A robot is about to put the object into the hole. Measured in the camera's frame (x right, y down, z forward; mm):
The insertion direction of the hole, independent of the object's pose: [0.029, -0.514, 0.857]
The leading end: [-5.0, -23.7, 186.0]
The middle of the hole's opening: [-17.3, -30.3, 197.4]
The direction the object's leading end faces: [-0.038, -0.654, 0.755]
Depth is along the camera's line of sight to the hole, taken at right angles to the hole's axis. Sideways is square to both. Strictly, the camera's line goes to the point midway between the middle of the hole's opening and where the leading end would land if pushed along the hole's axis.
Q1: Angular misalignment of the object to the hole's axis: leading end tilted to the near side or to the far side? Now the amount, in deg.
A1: 9 degrees to the near side

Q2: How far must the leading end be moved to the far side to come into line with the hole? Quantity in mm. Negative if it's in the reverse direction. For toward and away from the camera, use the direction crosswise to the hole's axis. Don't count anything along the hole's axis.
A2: 2.9

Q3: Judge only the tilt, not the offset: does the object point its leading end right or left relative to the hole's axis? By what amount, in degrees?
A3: 6 degrees left

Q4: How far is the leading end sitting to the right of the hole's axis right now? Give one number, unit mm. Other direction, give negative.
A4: 12.4
